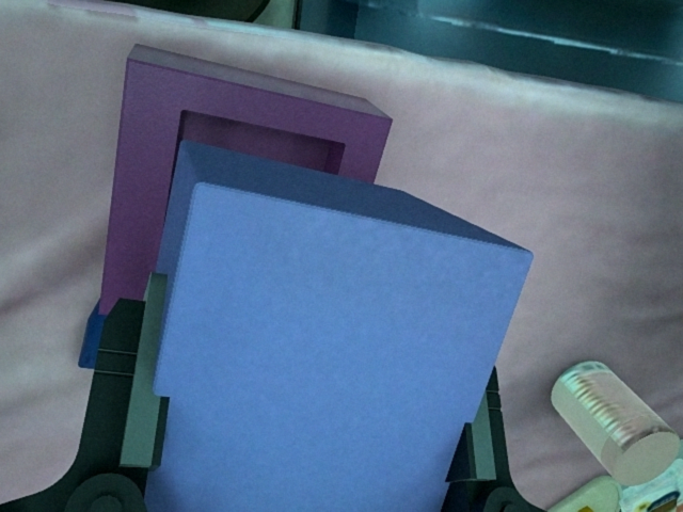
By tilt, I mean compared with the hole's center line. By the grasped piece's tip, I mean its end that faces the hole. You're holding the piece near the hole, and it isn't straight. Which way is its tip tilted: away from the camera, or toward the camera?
away
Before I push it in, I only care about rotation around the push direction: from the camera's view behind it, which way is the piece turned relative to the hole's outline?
Clockwise
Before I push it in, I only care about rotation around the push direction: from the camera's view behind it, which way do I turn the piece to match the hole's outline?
Counterclockwise
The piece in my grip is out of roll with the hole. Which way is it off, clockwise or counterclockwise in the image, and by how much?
Clockwise, by 2°.
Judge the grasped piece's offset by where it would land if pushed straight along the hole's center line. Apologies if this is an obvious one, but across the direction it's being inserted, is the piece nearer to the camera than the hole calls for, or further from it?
nearer
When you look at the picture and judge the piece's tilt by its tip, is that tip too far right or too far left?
The tip is too far left.
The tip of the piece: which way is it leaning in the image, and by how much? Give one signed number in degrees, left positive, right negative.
5°
